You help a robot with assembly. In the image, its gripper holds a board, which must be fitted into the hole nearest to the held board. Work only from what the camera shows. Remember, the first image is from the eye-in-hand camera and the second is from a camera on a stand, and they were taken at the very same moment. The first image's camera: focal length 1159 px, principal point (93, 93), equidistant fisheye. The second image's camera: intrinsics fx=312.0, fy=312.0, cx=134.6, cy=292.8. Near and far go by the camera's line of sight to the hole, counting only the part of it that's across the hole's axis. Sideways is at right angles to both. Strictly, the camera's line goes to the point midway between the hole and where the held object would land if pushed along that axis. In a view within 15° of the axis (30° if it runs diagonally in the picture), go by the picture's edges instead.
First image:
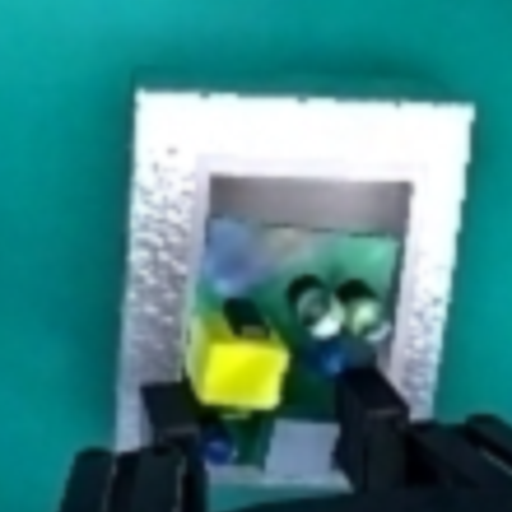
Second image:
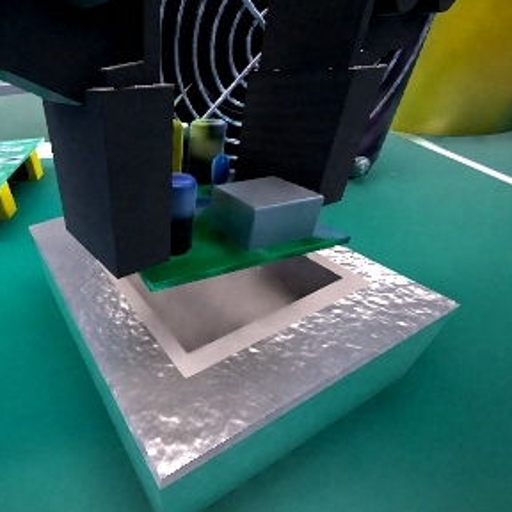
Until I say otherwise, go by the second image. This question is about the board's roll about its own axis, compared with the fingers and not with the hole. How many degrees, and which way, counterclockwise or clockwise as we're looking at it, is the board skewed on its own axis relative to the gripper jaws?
10 degrees clockwise
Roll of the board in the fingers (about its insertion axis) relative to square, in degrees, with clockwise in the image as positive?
10°
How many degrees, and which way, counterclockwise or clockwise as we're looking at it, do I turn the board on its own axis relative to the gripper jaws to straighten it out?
10 degrees counterclockwise
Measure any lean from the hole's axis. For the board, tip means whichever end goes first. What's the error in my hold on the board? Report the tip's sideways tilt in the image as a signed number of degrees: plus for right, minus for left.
-3°
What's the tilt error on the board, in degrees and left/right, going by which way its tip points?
3° left
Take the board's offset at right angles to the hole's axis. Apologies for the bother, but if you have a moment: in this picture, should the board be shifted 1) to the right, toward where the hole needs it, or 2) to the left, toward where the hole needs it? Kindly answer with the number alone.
1
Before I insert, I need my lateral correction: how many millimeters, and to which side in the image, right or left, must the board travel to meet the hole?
3 mm, right
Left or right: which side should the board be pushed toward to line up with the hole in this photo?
right
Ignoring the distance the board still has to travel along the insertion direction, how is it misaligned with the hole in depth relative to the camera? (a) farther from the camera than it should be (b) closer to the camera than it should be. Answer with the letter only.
b
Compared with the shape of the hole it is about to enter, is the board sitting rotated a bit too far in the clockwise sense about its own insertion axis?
Yes
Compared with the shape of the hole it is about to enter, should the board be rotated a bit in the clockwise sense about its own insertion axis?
No
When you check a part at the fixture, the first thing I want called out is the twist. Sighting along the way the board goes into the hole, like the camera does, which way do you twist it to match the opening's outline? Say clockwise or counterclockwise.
counterclockwise
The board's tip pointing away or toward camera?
toward
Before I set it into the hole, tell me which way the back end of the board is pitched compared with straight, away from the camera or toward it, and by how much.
Away from the camera by 5°
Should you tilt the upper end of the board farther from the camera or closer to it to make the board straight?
closer
